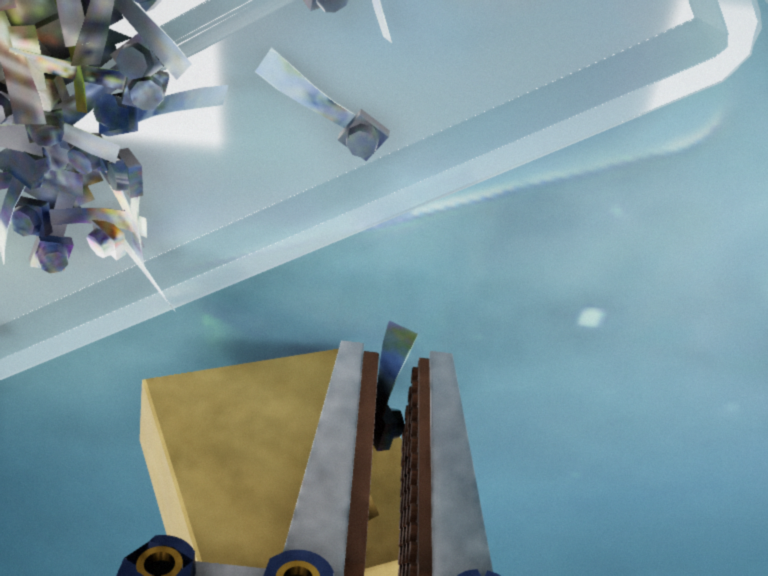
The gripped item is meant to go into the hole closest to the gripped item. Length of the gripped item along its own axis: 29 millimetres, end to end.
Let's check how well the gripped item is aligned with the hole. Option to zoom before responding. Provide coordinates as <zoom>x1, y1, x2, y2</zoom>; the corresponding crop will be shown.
<zoom>200, 246, 530, 576</zoom>
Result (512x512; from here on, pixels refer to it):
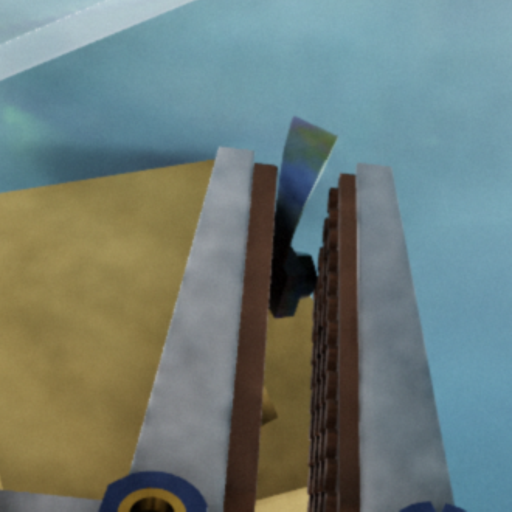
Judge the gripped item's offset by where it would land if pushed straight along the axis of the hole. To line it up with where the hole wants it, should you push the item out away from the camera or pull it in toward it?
Pull in
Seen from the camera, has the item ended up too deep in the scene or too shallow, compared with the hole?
Too deep
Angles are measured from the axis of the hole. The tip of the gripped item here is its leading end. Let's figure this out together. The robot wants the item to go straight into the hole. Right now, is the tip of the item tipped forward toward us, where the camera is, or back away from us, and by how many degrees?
Forward toward us, 5 degrees.
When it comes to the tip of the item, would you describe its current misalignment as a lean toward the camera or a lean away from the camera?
Toward
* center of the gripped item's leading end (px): (281, 296)
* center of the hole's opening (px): (224, 394)
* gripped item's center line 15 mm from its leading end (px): (306, 211)
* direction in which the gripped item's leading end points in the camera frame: [-0.21, 0.80, 0.56]
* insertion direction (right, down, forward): [-0.19, 0.76, 0.62]
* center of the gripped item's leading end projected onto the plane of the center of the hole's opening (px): (258, 375)
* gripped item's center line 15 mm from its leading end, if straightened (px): (304, 217)
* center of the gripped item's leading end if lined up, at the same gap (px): (246, 316)
